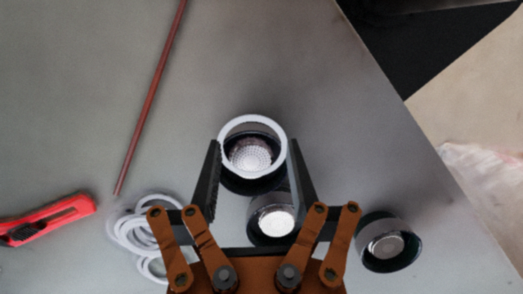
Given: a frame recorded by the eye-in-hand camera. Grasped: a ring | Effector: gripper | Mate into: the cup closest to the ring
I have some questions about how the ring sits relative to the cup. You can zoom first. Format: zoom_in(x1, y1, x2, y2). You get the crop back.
zoom_in(120, 20, 340, 240)
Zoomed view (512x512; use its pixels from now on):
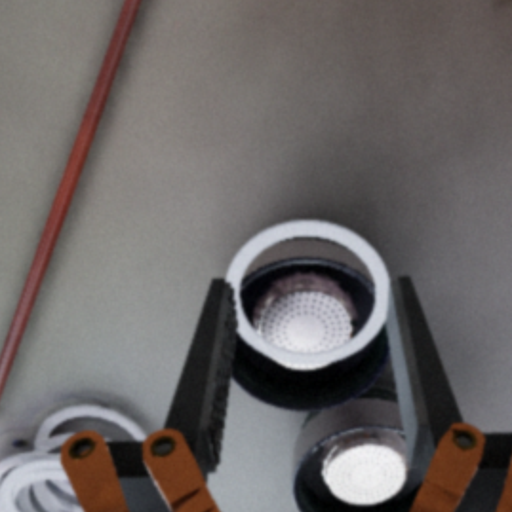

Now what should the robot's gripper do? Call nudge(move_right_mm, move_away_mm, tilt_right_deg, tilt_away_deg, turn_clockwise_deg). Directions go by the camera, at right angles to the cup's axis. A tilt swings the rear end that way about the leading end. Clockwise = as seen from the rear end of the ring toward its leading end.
nudge(-1.1, 20.9, 1, -5, 0)
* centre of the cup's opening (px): (305, 340)
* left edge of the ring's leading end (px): (225, 296)
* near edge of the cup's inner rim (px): (304, 261)
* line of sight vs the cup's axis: 30°
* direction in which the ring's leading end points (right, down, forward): [-0.02, -0.50, 0.87]
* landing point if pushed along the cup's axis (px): (307, 290)
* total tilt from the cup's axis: 5°
